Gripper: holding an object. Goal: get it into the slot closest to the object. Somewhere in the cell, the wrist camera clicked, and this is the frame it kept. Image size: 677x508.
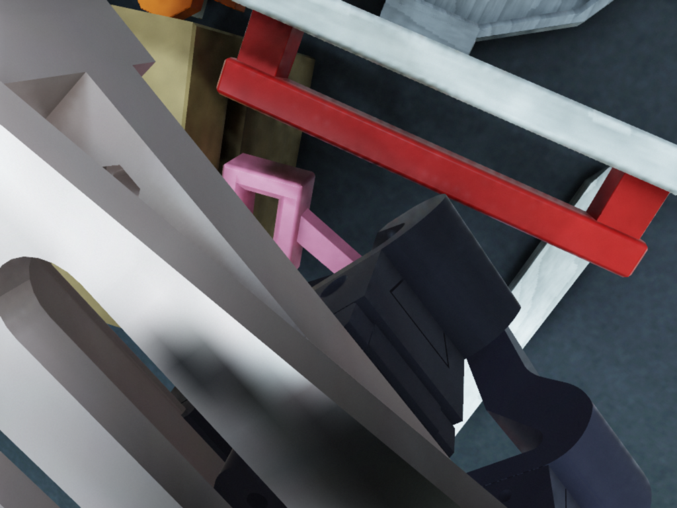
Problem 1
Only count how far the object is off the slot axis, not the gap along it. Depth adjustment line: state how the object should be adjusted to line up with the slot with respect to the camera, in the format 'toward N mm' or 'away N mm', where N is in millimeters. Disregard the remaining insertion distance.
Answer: toward 2.4 mm
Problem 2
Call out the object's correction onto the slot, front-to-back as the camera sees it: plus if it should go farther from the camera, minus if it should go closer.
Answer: -2.4 mm
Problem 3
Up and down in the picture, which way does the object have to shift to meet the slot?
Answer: Up
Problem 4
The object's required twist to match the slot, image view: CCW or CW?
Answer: CW
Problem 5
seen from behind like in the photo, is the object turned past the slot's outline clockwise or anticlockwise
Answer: anticlockwise
